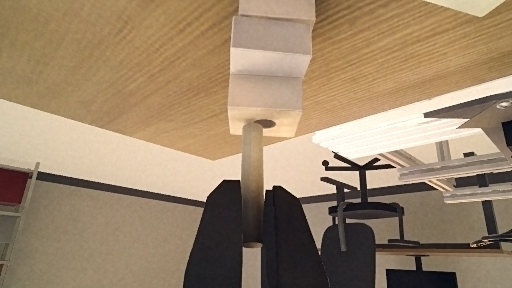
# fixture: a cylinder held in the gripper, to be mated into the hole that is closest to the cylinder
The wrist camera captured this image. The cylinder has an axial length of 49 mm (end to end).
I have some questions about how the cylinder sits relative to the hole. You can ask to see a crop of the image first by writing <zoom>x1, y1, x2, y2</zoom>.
<zoom>210, 100, 310, 200</zoom>
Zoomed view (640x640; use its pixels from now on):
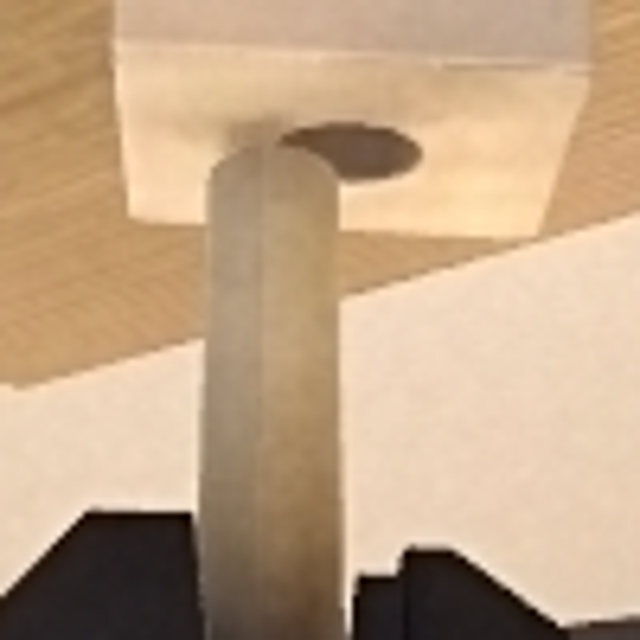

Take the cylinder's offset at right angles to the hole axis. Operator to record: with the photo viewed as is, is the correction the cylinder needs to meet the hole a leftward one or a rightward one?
Rightward

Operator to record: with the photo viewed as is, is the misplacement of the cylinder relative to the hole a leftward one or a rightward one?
Leftward

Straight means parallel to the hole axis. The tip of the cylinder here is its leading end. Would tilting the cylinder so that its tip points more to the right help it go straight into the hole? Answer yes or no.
yes

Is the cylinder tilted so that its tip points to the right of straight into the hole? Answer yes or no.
no

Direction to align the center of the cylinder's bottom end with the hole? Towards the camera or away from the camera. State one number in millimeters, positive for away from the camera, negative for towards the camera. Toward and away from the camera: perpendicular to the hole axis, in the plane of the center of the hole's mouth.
0

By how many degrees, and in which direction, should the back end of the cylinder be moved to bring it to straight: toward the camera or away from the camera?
12°, away from the camera

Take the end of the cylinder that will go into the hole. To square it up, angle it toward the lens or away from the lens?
Toward the lens
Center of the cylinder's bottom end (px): [272, 182]
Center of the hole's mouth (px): [347, 155]
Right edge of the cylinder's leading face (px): [338, 183]
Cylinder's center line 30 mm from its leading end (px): [270, 603]
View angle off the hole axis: 67°
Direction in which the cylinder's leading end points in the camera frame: [0.00, -0.85, 0.53]
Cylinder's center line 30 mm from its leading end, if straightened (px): [251, 633]
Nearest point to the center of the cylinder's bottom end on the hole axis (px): [346, 188]
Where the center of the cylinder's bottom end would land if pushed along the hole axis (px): [274, 150]
